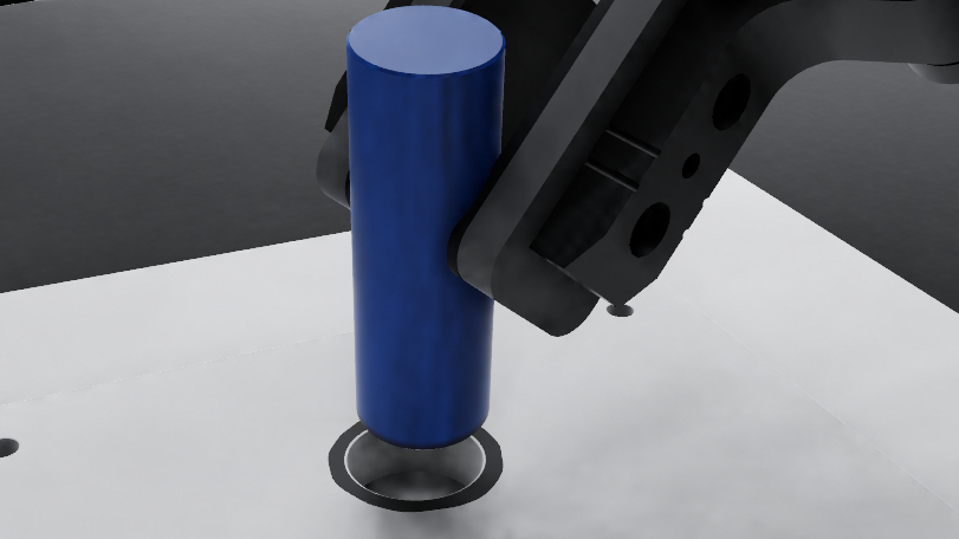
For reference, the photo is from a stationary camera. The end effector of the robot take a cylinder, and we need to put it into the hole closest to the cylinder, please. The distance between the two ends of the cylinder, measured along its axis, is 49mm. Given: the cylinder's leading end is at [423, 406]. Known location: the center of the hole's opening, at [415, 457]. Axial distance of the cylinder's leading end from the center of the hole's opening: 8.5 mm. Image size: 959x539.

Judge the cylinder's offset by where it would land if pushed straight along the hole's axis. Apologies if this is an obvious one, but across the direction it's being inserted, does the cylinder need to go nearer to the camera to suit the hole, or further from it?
further

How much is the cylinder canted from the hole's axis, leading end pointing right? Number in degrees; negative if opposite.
0

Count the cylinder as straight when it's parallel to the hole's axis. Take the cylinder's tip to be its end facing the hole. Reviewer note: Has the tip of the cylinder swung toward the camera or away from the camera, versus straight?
The tip has swung 9° away from the camera.

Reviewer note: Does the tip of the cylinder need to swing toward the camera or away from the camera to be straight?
The tip needs to swing 9° toward the camera.

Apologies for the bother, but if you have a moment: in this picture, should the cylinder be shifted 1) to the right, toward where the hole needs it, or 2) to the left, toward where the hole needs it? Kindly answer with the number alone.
2

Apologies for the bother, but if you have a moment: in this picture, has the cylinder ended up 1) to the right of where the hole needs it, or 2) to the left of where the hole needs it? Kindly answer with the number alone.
1
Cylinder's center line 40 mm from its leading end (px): [425, 116]
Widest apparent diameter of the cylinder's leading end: 133 px
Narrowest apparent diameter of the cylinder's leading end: 89 px
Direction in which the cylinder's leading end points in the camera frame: [-0.04, 0.83, 0.56]
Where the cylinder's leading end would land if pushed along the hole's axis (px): [422, 465]
